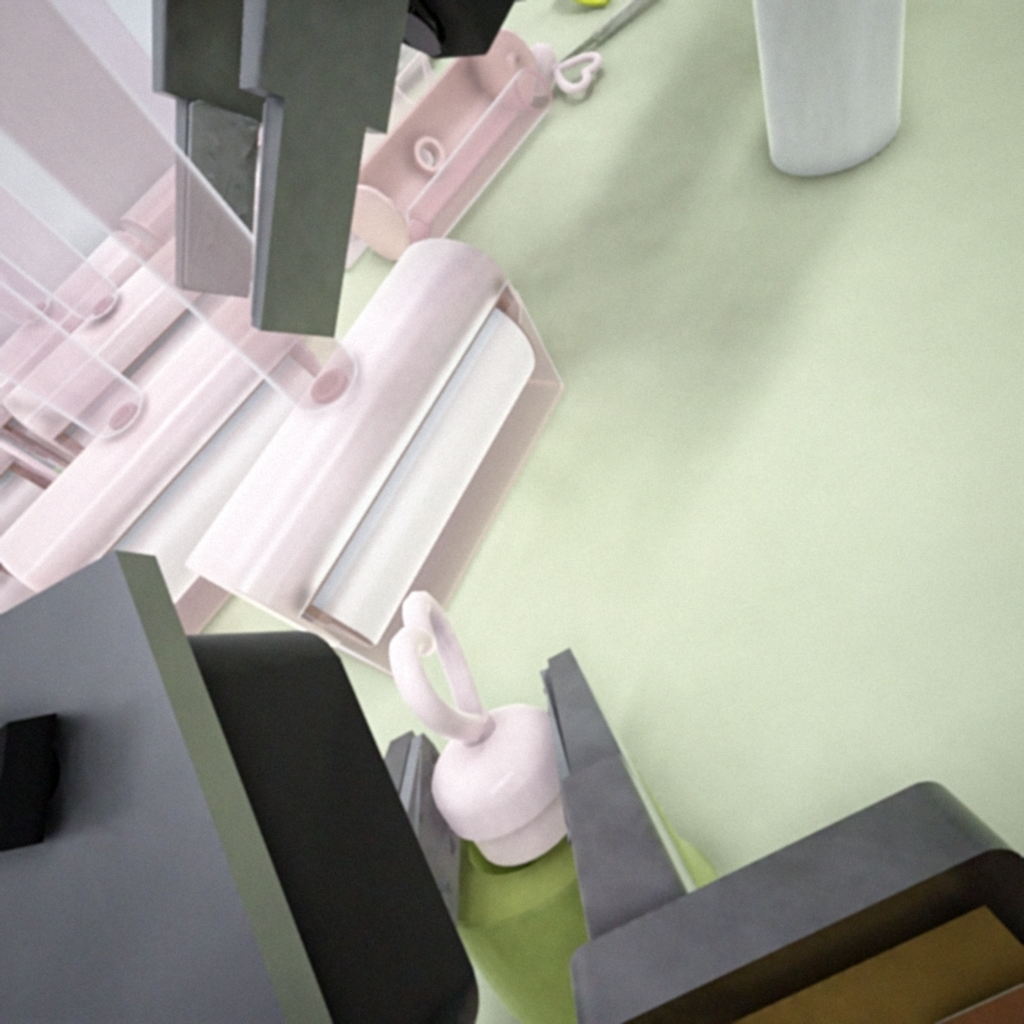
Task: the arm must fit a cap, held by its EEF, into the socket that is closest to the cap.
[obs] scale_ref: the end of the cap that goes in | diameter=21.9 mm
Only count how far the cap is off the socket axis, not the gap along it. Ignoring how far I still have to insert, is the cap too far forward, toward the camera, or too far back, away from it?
It's too far forward.
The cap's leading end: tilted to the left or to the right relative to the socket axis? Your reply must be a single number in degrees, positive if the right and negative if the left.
0
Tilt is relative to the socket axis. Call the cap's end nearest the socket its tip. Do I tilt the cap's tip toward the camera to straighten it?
Yes.
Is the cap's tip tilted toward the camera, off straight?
No.
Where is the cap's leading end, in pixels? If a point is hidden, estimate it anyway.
(530, 814)
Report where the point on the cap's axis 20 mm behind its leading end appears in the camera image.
(469, 717)
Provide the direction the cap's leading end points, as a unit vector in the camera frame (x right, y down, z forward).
[0.48, 0.85, 0.22]
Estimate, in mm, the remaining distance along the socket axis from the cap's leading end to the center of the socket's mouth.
2.6 mm
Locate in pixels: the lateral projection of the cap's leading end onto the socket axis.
(519, 803)
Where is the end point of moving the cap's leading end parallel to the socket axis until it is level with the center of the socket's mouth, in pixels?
(538, 827)
